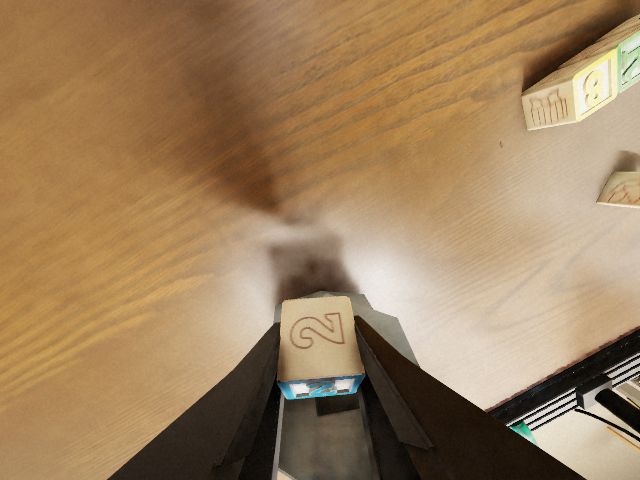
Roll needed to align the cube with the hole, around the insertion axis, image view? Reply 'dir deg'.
ccw 4

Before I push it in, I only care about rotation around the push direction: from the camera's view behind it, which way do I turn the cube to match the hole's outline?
Counterclockwise

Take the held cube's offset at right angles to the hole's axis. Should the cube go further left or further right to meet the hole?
right
